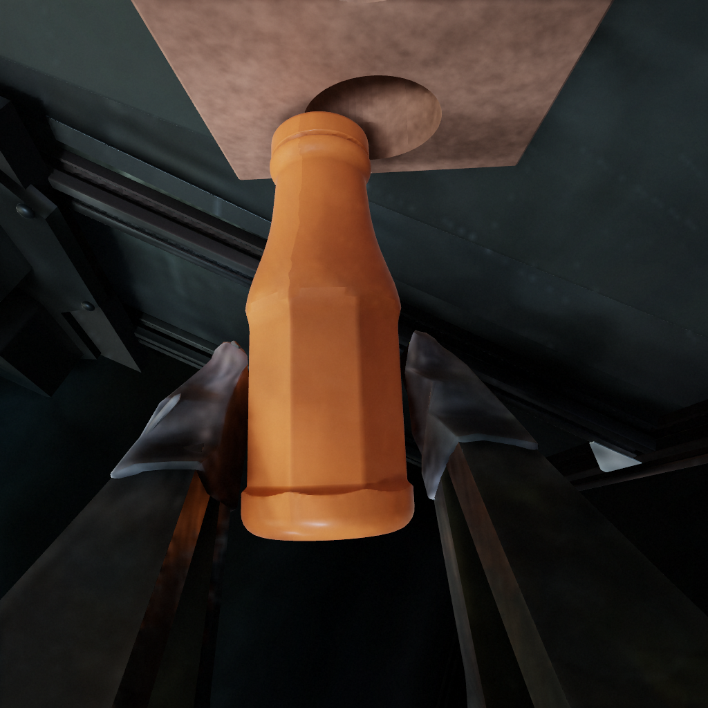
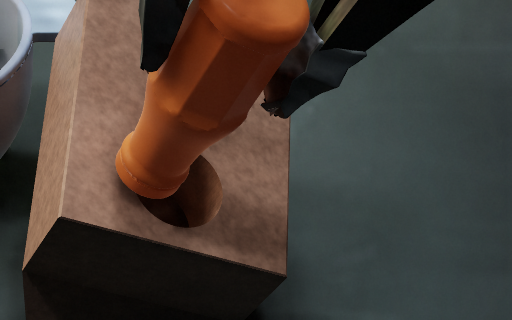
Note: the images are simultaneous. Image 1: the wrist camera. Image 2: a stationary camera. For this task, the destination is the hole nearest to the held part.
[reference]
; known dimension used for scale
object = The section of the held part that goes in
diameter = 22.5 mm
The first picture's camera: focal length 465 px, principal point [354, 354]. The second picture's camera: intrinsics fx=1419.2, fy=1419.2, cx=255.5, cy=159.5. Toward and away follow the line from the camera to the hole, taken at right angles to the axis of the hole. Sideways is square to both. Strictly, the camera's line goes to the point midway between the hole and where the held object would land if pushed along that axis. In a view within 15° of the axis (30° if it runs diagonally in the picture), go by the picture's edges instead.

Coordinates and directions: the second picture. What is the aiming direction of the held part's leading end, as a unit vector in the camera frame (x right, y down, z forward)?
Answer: [-0.43, 0.60, 0.68]
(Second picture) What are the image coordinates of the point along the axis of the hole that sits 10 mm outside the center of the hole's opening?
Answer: [191, 167]
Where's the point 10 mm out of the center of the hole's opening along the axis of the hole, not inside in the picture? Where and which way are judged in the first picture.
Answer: [373, 169]
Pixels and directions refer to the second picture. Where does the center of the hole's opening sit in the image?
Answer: [178, 184]
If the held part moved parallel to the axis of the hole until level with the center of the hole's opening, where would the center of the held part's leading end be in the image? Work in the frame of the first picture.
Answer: [319, 129]
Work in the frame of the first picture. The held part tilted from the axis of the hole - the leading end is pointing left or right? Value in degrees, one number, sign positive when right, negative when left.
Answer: 0
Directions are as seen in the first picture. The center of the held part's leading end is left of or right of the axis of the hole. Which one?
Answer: Left
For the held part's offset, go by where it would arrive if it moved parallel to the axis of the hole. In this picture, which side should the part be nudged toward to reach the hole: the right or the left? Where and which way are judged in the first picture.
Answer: It should be nudged toward the right.
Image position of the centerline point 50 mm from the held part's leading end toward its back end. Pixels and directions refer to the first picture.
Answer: [325, 380]
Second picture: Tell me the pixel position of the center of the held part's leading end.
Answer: [147, 171]
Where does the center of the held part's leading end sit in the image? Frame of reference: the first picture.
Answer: [320, 144]
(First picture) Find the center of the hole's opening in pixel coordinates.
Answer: [371, 123]
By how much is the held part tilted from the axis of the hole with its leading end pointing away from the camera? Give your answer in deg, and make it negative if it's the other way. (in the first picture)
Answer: 7
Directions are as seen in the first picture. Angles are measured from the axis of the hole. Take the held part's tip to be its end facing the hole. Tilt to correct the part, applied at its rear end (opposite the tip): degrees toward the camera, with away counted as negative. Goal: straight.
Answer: -7°
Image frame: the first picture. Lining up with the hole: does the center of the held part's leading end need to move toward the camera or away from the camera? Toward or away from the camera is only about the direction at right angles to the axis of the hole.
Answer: Toward
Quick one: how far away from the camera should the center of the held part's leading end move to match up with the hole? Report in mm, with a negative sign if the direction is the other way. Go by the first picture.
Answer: -1.4
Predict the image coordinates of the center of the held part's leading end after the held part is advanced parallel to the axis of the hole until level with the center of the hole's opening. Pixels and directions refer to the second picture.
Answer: [142, 177]
